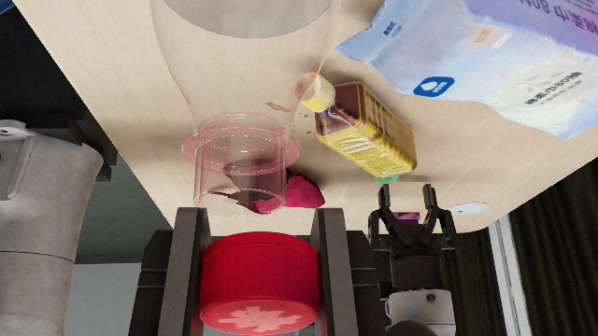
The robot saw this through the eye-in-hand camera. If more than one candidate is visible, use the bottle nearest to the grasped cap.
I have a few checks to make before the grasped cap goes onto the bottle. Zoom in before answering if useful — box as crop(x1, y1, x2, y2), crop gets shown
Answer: crop(150, 96, 390, 336)
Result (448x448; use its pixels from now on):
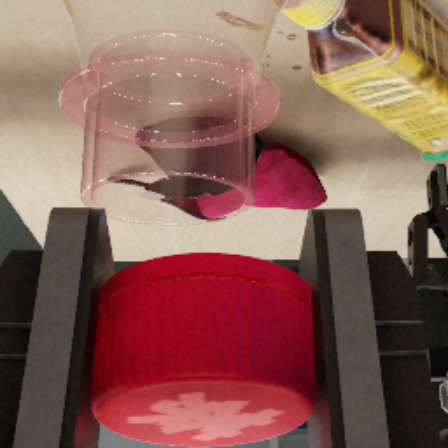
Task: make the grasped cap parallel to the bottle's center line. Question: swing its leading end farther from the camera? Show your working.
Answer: If it were straight, the grasped cap would be seen about 78° from end-on
It's seen about 66° from end-on
Its rear end leans 78 - 66 = 12° closer to the camera, so its leading end points farther from the camera
So: no
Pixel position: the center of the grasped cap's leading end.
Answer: [206, 300]
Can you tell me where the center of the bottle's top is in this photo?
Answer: [168, 201]
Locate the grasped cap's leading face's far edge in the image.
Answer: [203, 341]
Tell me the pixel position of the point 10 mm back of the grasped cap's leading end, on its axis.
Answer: [205, 370]
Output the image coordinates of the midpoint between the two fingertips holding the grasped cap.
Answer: [207, 279]
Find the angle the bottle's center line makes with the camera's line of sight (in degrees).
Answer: 72
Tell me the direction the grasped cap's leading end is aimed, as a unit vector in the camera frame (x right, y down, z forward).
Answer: [-0.03, -0.82, 0.57]
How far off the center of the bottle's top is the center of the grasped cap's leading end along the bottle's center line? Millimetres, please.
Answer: 14.3 mm
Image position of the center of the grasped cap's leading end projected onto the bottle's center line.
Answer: [166, 300]
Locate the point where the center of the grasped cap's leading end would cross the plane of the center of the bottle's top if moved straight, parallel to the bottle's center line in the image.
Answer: [206, 202]
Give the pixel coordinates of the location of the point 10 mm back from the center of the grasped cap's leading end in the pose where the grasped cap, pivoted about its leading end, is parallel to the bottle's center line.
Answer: [206, 374]
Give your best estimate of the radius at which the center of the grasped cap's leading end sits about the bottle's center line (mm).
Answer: 5.5
